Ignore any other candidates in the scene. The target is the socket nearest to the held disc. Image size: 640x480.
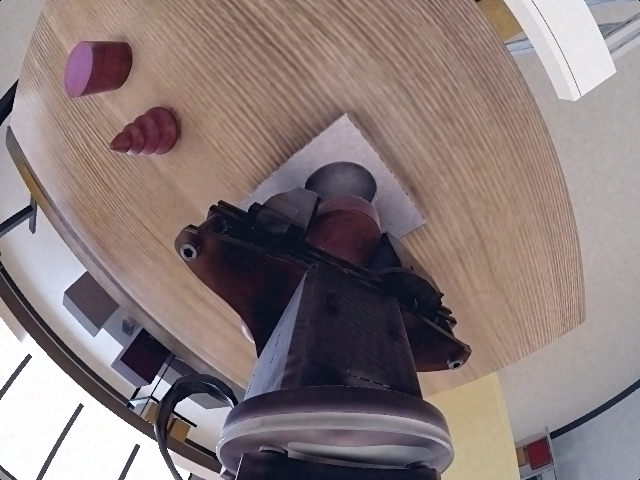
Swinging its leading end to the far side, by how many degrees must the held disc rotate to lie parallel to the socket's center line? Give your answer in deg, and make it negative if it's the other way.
0
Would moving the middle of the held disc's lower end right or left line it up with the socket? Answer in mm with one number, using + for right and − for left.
-5.4
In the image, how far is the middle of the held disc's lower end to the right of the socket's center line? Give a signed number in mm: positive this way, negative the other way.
+5.4
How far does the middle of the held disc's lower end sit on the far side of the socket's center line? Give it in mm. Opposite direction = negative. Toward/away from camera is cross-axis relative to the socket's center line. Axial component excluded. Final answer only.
+13.1
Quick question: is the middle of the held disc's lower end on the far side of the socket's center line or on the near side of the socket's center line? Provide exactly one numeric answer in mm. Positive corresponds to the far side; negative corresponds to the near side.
+13.1
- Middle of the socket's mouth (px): (337, 197)
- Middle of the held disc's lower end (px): (341, 227)
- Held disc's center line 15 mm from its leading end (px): (339, 242)
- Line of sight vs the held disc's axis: 28 degrees
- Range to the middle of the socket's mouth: 14.4 cm
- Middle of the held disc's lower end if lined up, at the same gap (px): (336, 202)
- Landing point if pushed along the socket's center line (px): (342, 221)
